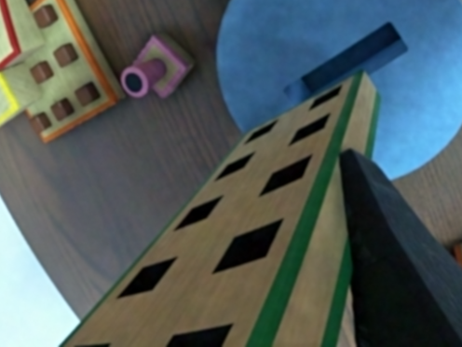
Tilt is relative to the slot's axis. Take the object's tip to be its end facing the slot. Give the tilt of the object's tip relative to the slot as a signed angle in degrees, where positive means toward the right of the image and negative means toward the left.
+2°

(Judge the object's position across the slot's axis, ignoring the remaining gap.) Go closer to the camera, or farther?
Closer.

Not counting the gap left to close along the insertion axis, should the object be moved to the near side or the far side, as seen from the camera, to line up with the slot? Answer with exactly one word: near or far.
near

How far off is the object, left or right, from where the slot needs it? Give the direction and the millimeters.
7 mm left

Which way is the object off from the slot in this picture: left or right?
left

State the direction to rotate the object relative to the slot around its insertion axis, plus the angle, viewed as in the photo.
counterclockwise, 2°

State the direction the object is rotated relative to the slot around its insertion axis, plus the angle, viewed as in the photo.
clockwise, 2°

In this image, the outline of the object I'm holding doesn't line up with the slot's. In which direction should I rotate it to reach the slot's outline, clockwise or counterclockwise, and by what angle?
Counterclockwise, 2°.
